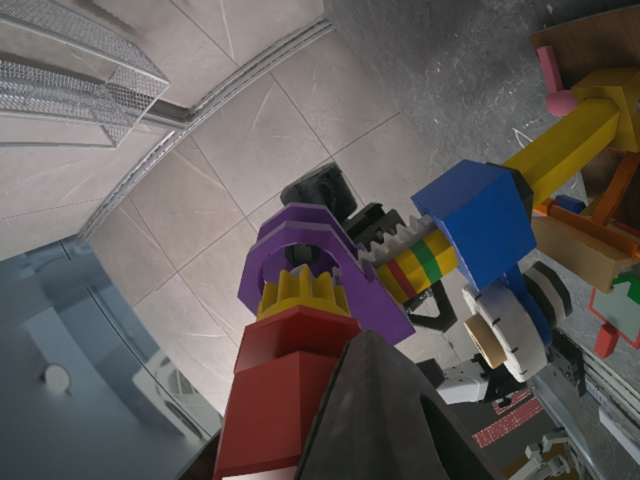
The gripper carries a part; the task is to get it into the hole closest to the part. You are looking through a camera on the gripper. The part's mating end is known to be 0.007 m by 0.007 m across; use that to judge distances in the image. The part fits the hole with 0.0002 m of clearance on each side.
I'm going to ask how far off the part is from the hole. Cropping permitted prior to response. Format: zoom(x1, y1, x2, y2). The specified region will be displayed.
zoom(240, 220, 340, 320)
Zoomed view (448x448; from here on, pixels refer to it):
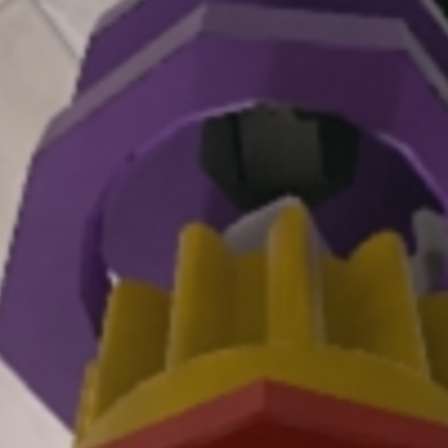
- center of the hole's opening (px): [280, 144]
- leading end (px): [279, 226]
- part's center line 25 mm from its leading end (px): [283, 396]
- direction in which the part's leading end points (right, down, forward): [-0.06, -0.37, 0.93]
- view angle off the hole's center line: 22°
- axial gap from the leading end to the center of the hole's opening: 17.3 mm
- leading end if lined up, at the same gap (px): [275, 222]
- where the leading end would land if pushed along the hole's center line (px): [283, 148]

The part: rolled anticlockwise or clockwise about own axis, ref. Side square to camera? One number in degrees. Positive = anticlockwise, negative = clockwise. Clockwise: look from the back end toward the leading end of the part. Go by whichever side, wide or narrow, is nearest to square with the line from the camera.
26

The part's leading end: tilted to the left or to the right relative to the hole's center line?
left

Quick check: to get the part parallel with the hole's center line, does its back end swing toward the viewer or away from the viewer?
toward

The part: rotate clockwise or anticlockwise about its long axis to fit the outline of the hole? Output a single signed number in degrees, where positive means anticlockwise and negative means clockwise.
-21
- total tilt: 3°
